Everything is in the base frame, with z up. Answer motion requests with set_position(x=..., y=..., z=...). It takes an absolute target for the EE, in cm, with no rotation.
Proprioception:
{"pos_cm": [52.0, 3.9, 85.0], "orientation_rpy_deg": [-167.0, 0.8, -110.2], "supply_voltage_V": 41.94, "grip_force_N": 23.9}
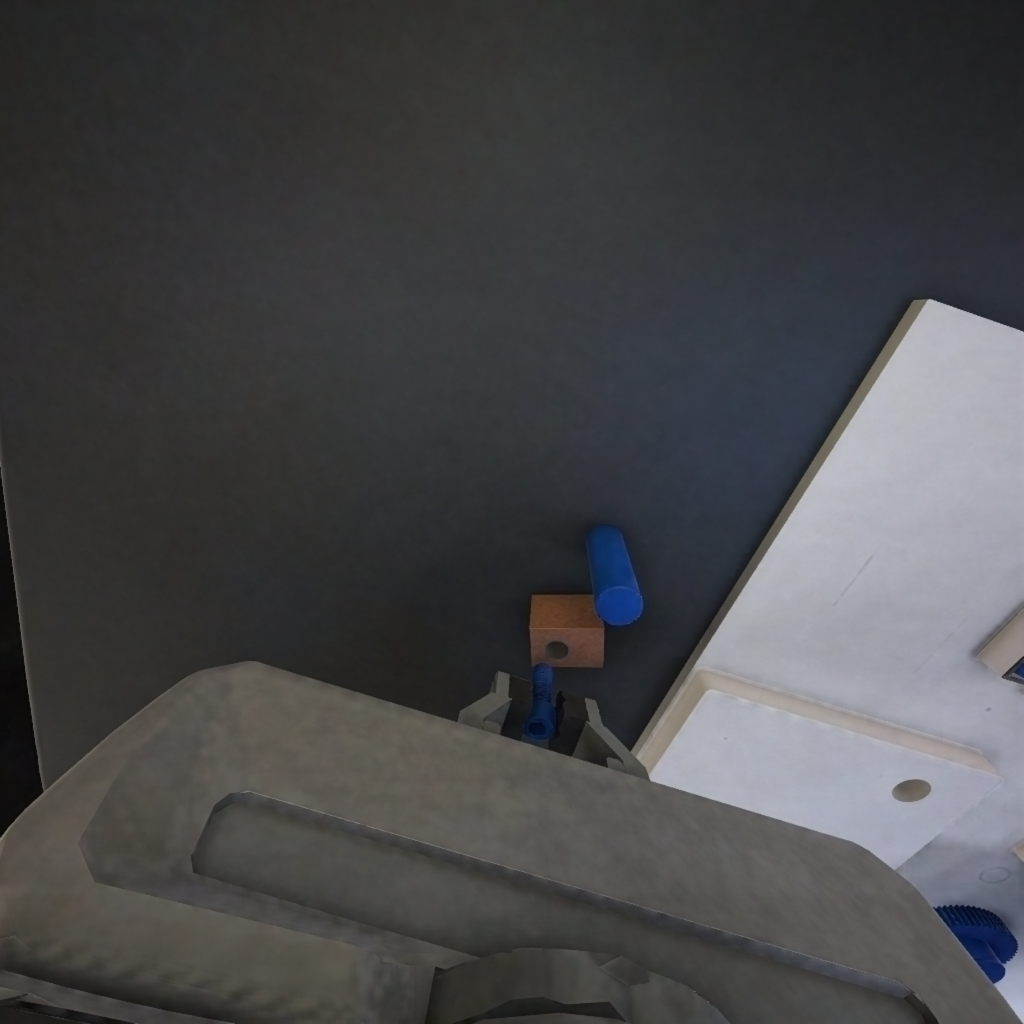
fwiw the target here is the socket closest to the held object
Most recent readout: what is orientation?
[-167.0, 0.8, -110.2]
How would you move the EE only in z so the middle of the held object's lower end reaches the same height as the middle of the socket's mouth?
set_position(x=52.0, y=3.9, z=84.3)
